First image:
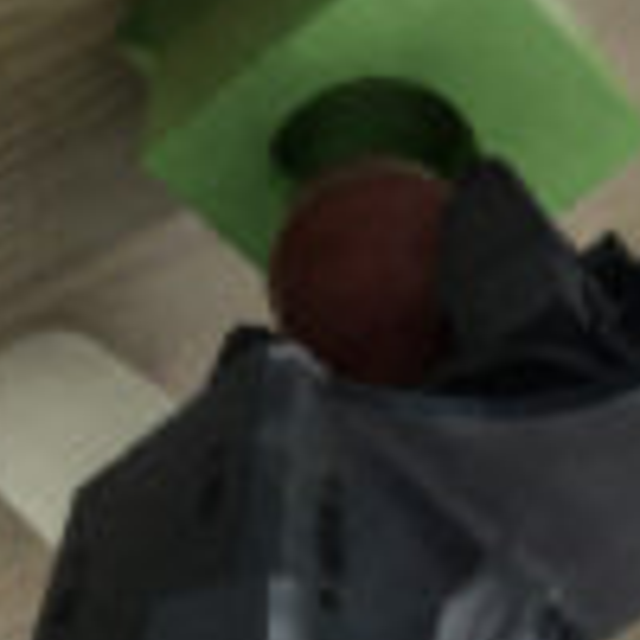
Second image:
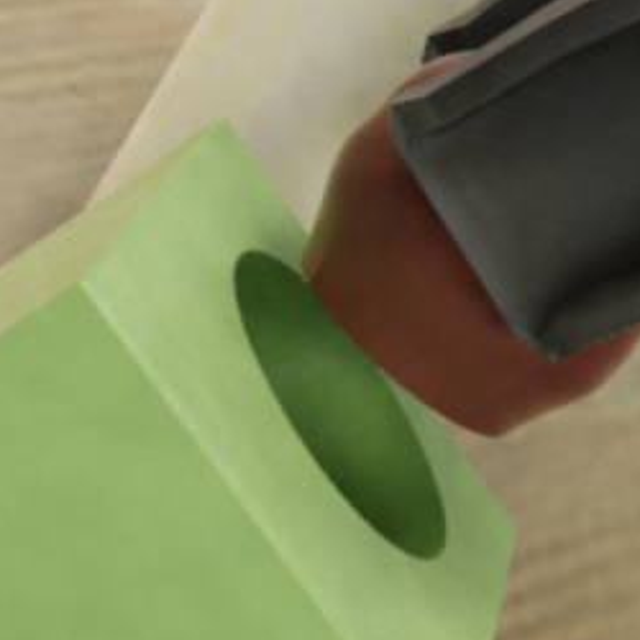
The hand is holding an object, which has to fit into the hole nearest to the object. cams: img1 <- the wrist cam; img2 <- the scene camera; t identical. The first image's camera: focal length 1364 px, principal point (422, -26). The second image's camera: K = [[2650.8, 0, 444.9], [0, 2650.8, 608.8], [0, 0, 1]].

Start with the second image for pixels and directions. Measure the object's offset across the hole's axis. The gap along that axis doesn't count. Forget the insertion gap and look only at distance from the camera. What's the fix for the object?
Move it toward the camera.
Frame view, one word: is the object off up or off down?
up
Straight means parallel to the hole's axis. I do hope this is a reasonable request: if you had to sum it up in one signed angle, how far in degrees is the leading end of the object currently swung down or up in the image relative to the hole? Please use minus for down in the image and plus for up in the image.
-15°
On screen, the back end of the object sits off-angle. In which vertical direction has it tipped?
Up
